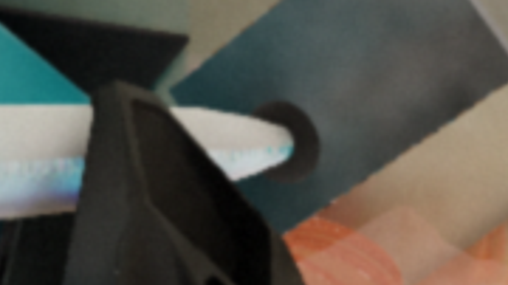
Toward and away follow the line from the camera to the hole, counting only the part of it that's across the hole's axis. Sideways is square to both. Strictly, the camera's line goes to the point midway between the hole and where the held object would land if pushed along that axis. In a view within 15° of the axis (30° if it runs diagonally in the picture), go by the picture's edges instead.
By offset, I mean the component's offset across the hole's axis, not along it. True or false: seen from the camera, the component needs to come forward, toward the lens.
False
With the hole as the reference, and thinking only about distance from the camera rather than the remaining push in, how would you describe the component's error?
Closer to the camera than the target
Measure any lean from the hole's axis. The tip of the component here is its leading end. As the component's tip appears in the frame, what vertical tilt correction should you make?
Tip tilted up
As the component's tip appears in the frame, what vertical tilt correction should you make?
Tip tilted up
